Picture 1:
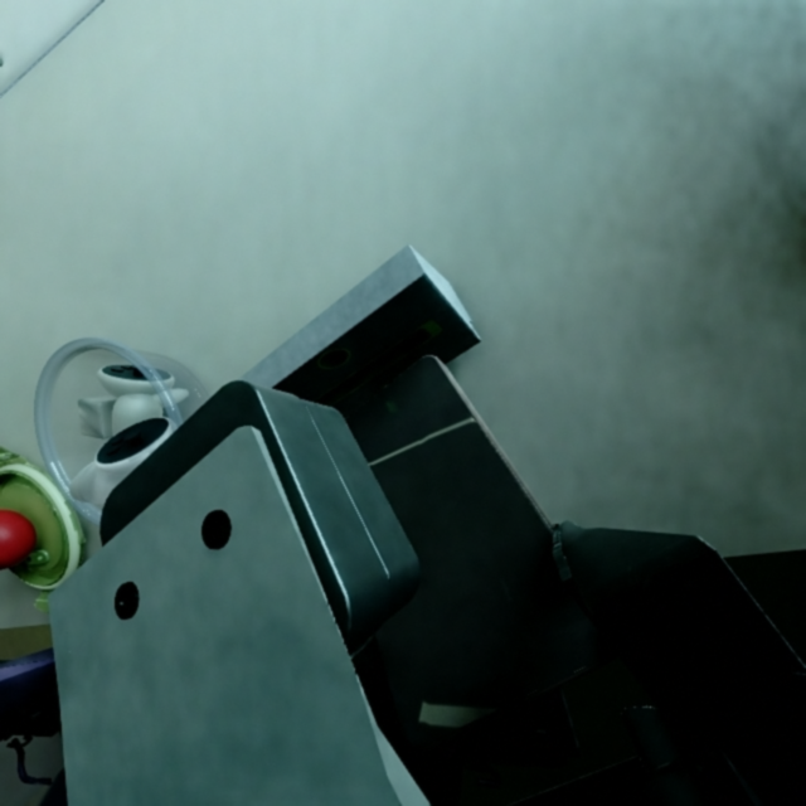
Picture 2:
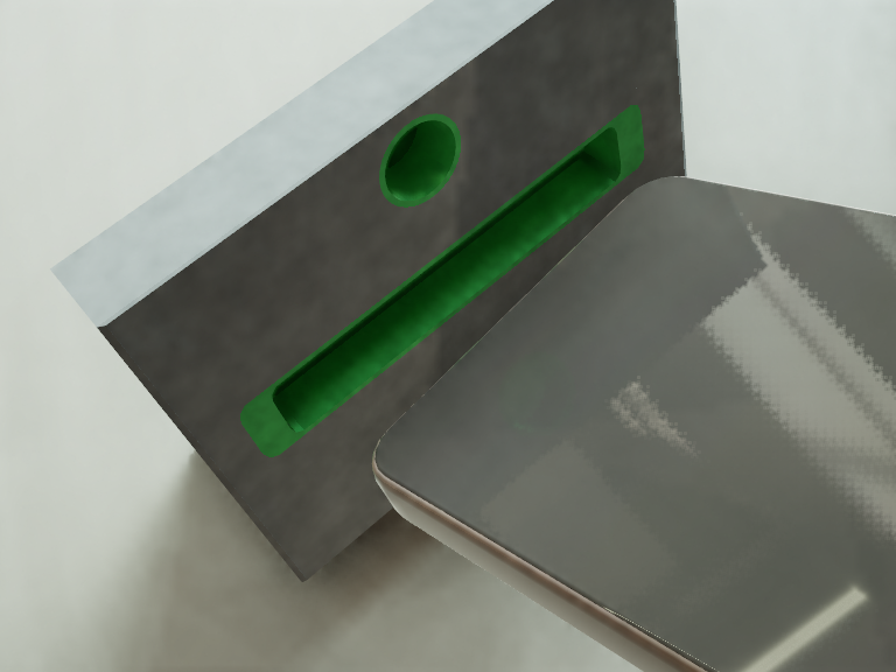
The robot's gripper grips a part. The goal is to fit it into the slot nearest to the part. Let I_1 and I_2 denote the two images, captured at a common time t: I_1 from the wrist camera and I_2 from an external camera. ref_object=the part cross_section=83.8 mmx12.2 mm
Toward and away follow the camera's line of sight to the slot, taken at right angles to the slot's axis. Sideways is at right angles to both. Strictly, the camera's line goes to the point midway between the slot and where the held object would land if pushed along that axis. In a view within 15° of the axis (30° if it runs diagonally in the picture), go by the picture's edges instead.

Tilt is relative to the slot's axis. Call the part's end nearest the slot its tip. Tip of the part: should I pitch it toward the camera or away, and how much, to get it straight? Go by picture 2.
Toward, 13°

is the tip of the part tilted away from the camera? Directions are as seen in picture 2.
yes

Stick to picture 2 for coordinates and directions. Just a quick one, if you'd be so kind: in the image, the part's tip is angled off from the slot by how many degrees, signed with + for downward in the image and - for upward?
+13°

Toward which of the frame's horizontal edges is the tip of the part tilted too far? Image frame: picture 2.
Toward the bottom edge

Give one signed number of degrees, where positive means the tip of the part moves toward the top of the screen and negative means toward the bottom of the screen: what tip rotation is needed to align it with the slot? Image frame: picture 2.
13
